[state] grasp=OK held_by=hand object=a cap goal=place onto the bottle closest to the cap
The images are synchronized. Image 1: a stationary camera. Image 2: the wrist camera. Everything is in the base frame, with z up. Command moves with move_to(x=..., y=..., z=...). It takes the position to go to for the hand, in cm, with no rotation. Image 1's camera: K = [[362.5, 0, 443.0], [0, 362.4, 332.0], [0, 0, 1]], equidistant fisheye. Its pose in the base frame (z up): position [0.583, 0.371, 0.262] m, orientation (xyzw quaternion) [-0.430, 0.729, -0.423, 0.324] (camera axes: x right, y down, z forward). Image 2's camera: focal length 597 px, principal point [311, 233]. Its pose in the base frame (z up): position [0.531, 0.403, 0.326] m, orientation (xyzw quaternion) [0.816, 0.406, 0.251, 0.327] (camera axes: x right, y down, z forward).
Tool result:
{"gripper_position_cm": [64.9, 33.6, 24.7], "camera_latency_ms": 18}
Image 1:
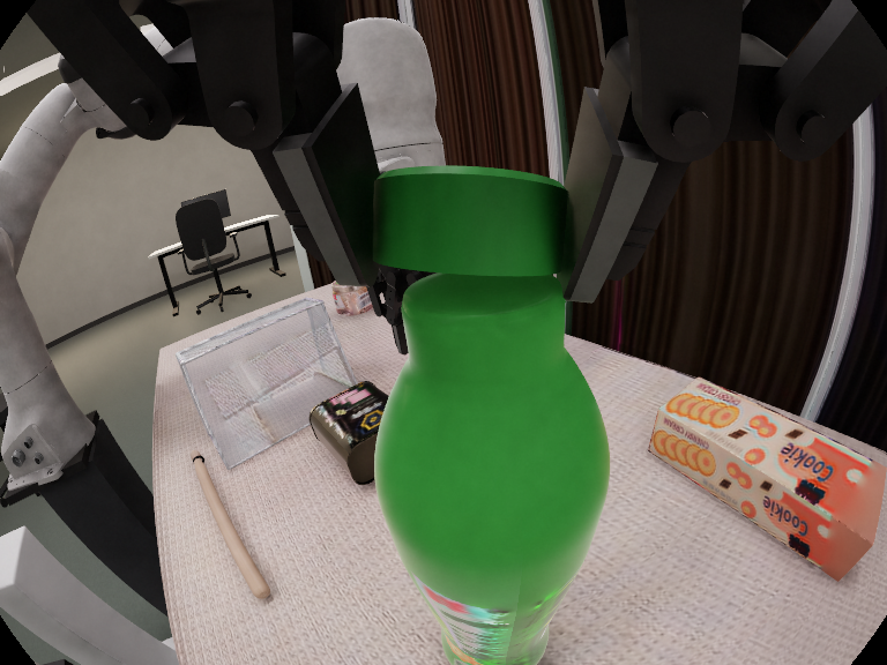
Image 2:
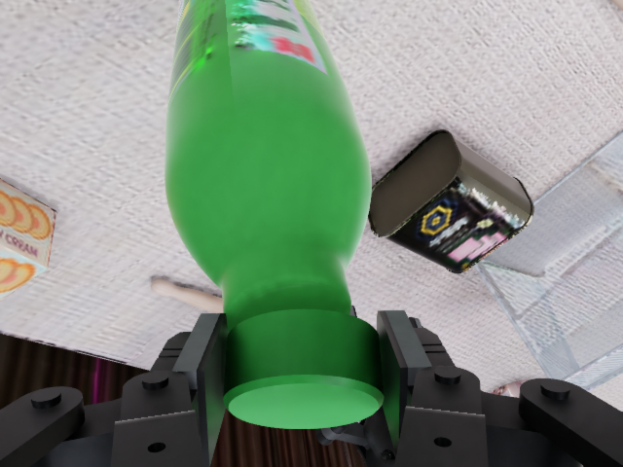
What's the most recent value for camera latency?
18 ms
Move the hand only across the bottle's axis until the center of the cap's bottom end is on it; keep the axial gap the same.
move_to(x=64.4, y=33.6, z=24.7)
